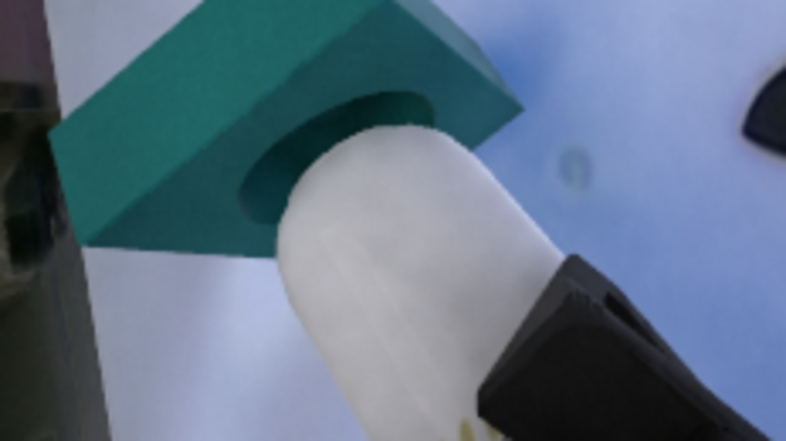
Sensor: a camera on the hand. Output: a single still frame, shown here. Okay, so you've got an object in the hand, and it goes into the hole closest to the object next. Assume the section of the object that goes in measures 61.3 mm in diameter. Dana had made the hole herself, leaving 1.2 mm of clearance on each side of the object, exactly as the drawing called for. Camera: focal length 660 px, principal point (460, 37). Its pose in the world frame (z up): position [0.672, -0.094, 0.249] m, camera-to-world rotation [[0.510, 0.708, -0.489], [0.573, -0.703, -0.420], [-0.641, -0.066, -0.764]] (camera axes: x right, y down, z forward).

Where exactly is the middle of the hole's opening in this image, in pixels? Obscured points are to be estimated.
(343, 161)
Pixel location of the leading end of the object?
(348, 174)
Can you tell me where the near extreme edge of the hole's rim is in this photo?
(318, 114)
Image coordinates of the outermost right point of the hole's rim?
(435, 110)
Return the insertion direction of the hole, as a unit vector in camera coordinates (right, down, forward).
[-0.51, -0.71, 0.49]
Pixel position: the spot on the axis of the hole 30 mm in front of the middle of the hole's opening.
(388, 247)
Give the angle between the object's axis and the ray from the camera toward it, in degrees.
64.9°
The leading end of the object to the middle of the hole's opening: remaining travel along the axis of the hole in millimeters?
8.4 mm
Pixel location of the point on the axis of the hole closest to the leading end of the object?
(355, 184)
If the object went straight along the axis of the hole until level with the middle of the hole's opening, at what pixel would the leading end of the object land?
(336, 151)
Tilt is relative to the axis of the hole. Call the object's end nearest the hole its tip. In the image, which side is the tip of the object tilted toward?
Left
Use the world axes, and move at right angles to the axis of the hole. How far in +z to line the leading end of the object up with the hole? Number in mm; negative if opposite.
-6.0
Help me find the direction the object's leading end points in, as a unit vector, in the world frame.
[-0.99, -0.10, 0.08]
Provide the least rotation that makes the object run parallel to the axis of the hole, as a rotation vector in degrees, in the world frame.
[0, -4, -6]
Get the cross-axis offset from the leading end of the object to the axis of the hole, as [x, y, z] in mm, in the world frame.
[0.0, -5.4, -6.0]
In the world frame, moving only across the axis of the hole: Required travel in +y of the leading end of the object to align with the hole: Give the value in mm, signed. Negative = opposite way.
-5.4
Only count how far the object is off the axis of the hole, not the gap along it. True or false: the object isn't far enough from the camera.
True
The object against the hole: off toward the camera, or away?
toward the camera
